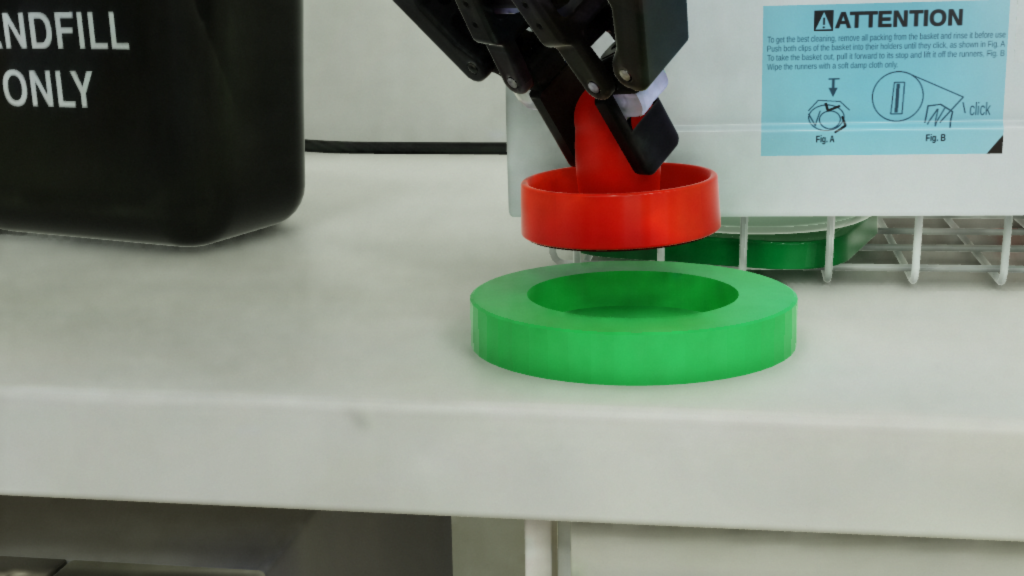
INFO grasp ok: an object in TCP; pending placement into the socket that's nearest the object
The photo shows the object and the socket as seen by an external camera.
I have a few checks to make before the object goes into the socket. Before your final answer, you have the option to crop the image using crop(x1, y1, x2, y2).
crop(390, 50, 850, 510)
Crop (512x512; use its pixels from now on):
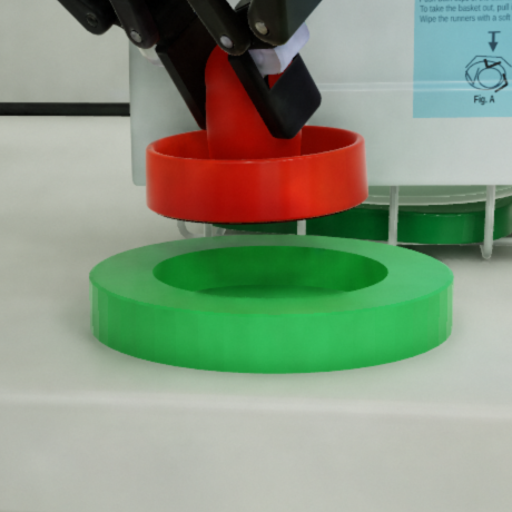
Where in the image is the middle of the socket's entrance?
[269, 270]
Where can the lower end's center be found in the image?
[256, 201]
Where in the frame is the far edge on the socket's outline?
[269, 245]
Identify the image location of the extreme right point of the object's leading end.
[368, 197]
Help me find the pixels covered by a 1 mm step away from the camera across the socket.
0.7
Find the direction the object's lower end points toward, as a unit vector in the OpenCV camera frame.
[0.06, 0.97, 0.23]
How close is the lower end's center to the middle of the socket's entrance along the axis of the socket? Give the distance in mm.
19.9 mm
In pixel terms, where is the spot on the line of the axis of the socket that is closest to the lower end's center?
[269, 210]
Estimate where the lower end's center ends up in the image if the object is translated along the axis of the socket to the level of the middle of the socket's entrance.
[256, 259]
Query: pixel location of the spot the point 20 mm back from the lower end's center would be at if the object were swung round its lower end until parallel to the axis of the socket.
[256, 143]
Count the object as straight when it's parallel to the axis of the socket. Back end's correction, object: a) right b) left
a
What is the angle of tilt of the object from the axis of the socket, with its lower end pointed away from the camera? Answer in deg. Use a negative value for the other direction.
1
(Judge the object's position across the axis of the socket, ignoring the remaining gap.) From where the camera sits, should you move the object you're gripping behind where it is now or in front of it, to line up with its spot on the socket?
In front
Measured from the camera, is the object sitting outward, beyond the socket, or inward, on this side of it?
Outward
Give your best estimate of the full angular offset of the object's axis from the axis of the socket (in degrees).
2
